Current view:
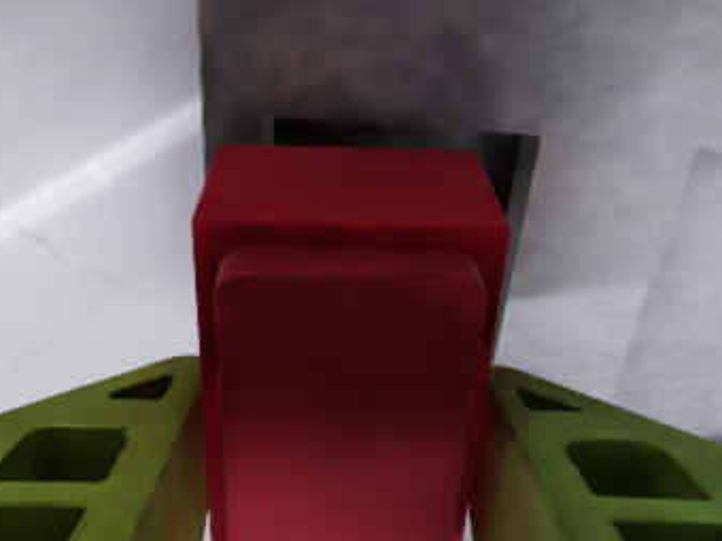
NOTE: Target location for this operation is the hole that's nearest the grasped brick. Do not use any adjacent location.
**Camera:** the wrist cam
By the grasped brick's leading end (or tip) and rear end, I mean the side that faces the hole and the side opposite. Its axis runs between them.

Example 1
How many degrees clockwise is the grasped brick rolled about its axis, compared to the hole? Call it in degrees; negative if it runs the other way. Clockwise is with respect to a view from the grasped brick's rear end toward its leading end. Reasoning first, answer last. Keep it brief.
Across its leading end, its midline runs from [225, 351] to [450, 356]
Matched to the hole, that would run from [225, 349] to [450, 358]
So it's rolled about 1° anticlockwise
Final answer: -1

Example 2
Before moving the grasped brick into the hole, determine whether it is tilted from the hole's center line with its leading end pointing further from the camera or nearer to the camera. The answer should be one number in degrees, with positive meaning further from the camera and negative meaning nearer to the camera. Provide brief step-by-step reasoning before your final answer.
If it were straight, the grasped brick would be seen about 44° from end-on
It's seen about 39° from end-on
Its rear end leans 44 - 39 = 5° nearer to the camera, so its leading end points further from the camera
Final answer: 5

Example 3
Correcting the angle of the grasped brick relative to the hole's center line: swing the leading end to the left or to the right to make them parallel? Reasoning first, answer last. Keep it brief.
Leading end at [338, 353]
20 mm back along its center line: [340, 466]
If it were straight, that would be at [327, 474]
The difference has a component of 12.7 px to the right
At about 8.53 px/mm, that's 12.7 / 8.53 = 1.5 mm
Its rear end leans asin(1.5 / 20) = 4° that way, so its leading end points to the left
Final answer: right

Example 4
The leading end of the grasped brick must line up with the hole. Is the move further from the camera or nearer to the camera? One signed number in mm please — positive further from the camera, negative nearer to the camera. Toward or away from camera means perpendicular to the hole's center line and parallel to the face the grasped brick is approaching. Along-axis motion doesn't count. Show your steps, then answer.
Leading end at [338, 353], hole at [380, 325]
Gap along the axis ≈ 9.1 mm
Pushed straight in, it lands at [342, 311]
Its miss has a component of 11.6 px nearer to the camera
Scale that way ≈ 5.03 px/mm
Offset = 11.6 / 5.03 = 2.3 mm
Final answer: 2.3

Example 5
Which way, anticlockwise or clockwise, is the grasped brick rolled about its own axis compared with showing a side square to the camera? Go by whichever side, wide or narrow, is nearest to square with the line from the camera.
clockwise

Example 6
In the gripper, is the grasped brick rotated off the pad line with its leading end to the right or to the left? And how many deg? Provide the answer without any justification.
left, 1 deg

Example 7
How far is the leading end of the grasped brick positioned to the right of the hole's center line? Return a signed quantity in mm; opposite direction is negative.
-5.9

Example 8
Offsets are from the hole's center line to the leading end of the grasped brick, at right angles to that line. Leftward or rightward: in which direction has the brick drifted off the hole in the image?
Leftward
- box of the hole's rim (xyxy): [262, 115, 541, 483]
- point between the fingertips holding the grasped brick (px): [339, 381]
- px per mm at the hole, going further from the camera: 5.0
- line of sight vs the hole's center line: 41 deg
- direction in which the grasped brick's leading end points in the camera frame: [0.00, -0.43, 0.90]
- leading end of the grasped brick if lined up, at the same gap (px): [379, 368]
